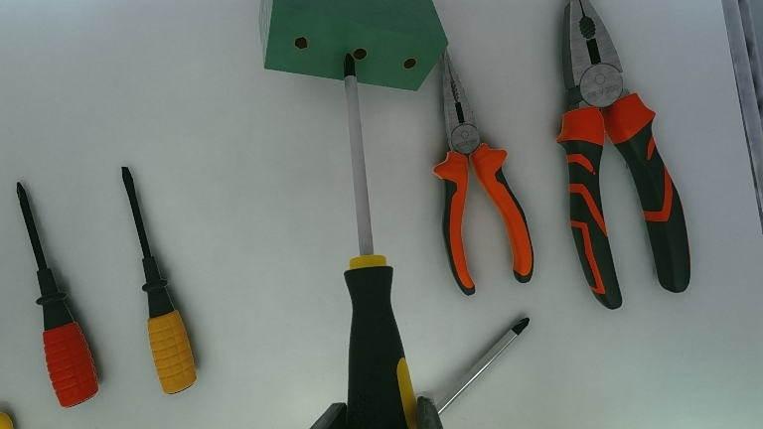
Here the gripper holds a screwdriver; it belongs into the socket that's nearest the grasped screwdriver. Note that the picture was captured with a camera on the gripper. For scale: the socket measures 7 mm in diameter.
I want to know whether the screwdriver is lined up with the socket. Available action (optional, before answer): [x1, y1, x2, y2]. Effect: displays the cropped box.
[290, 10, 390, 110]
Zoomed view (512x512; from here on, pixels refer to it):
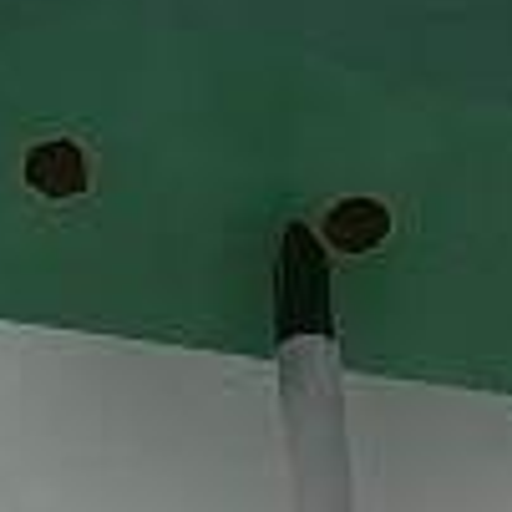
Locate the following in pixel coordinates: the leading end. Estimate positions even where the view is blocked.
(295, 226)
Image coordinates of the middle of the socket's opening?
(356, 225)
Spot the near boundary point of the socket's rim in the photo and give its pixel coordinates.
(350, 198)
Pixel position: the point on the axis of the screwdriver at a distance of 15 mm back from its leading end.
(307, 359)
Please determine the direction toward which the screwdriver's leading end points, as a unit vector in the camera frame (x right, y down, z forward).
[-0.10, -0.97, 0.23]
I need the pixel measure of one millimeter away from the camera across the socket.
8.0
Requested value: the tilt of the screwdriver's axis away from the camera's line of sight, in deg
50.5
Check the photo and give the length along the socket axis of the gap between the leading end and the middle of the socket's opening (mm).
0.6
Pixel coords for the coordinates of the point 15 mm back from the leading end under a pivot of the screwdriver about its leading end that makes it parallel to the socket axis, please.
(323, 343)
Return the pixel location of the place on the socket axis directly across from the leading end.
(357, 230)
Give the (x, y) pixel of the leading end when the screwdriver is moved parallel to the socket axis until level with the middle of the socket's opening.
(293, 221)
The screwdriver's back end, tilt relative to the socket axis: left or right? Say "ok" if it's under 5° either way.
left
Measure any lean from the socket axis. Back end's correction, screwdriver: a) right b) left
a
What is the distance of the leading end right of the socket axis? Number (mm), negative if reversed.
-5.9
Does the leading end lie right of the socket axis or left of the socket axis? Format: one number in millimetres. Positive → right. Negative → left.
-5.9
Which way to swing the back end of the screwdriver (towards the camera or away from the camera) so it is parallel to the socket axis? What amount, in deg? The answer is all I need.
6.7° towards
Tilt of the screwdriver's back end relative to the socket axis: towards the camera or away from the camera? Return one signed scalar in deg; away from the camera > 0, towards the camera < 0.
+6.7
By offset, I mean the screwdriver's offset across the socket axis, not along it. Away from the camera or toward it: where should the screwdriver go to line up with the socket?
Away from it
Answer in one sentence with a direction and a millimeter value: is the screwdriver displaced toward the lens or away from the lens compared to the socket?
It is displaced 2.5 mm toward the lens.
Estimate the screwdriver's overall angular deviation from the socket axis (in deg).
9.7
